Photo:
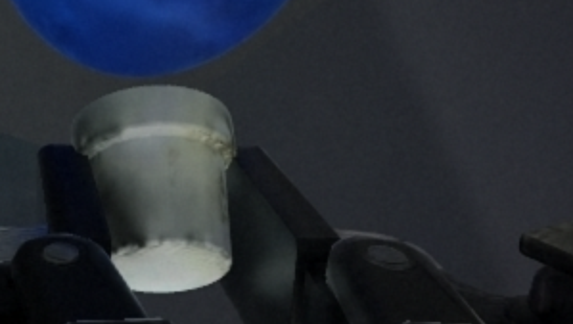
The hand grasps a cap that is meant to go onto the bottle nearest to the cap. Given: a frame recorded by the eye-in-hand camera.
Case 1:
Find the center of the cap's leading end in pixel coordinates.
(149, 126)

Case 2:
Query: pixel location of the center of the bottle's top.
(153, 55)

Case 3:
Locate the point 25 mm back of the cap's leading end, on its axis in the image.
(165, 270)

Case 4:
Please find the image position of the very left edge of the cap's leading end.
(70, 130)

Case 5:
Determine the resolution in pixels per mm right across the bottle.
6.1

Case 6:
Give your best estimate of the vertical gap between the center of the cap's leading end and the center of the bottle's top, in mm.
13.7 mm

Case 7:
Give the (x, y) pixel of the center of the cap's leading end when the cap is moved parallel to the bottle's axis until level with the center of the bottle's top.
(151, 56)

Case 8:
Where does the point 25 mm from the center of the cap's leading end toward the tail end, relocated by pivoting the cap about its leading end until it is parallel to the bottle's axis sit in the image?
(144, 271)

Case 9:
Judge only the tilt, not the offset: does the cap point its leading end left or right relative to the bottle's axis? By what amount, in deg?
left, 7 degrees

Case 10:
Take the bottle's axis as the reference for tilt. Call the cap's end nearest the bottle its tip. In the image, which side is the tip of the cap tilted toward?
Left

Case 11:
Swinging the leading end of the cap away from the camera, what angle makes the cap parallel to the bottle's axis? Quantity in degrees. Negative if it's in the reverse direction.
-2

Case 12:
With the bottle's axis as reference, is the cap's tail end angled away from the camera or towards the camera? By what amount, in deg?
towards, 2 degrees

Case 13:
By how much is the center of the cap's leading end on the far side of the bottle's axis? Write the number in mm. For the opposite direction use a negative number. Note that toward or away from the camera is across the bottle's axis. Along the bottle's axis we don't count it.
0.3

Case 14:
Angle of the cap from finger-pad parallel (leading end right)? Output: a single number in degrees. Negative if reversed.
1
